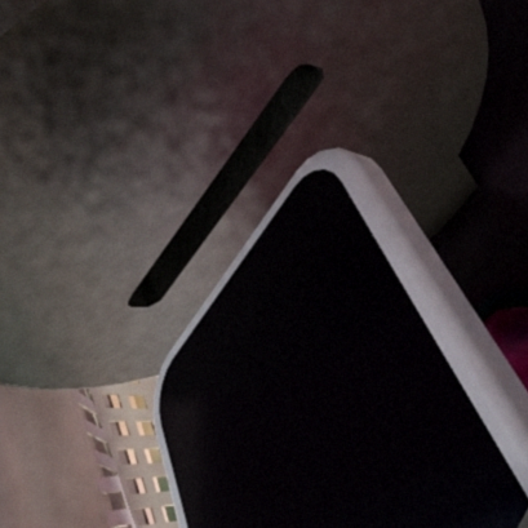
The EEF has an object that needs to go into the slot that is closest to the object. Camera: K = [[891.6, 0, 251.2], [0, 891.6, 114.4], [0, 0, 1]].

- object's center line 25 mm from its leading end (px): (280, 360)
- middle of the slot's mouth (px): (219, 196)
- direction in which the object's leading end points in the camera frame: [-0.29, -0.57, 0.76]
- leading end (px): (242, 267)
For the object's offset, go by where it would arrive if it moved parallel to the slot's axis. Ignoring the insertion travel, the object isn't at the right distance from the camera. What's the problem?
It's too close to the camera.
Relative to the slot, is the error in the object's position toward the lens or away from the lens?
Toward the lens
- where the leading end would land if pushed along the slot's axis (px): (200, 190)
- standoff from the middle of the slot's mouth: 23.1 mm
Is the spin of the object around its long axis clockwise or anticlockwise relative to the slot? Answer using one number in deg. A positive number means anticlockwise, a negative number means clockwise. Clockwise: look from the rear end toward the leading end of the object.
0.0
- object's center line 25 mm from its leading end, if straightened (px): (297, 365)
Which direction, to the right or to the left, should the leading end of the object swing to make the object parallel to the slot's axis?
left
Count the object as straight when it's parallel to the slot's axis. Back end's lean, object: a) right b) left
b
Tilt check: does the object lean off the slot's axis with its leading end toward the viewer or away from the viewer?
away
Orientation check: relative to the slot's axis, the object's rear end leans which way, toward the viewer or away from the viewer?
toward
